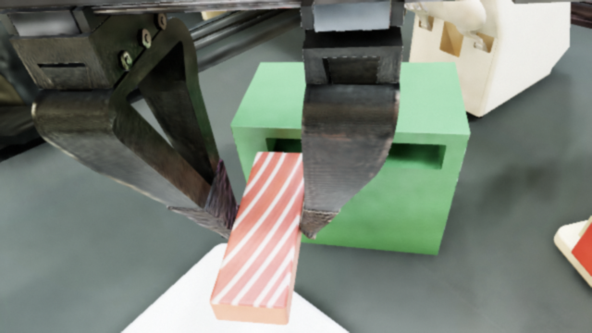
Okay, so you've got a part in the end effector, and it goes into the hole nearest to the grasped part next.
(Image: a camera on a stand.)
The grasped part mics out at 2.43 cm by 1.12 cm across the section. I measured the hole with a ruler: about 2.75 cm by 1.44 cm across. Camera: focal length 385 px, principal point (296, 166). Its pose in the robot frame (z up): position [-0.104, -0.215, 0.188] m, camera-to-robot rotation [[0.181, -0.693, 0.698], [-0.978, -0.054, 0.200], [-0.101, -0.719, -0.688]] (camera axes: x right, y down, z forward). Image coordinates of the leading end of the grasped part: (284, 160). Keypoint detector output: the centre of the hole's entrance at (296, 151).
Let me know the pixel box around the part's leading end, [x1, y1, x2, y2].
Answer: [256, 150, 311, 171]

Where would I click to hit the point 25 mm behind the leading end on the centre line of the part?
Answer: (275, 200)

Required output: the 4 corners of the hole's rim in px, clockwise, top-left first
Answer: (265, 137), (325, 140), (327, 163), (269, 160)

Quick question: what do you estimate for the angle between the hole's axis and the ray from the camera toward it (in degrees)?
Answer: 44

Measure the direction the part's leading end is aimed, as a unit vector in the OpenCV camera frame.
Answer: [0.12, -0.66, 0.75]

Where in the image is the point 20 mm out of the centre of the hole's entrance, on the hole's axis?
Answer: (288, 182)

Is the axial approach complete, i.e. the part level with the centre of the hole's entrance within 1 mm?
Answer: No

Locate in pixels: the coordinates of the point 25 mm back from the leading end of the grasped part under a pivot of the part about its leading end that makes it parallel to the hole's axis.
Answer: (272, 202)

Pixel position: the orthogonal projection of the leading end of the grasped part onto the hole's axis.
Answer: (295, 156)

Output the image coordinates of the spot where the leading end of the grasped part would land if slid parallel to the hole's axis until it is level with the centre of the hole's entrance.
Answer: (285, 155)

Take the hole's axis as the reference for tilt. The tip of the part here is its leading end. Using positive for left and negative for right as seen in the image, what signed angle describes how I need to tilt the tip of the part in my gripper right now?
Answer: -3°

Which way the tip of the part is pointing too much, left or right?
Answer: It points too much to the left.

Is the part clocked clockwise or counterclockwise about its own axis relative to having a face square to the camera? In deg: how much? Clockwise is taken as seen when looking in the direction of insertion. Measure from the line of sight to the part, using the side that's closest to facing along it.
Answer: 14° counterclockwise

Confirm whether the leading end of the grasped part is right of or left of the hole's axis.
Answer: Left

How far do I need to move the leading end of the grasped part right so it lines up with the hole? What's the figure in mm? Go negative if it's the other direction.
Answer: 4.2

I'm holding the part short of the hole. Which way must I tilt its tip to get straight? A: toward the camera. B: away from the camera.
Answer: A

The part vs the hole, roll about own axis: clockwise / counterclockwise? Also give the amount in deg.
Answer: 2° clockwise

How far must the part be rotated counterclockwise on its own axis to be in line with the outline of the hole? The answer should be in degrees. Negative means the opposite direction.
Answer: 2

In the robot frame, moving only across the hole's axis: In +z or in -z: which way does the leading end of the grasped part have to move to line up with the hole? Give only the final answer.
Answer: +z

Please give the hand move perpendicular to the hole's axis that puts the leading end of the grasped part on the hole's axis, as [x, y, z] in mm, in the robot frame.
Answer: [0.0, -5.4, 3.0]

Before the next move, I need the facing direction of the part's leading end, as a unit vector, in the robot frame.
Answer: [1.00, 0.06, -0.05]

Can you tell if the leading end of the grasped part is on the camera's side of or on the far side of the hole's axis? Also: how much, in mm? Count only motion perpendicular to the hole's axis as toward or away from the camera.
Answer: 4.5 mm to the far side

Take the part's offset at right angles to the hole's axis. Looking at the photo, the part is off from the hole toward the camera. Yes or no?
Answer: No
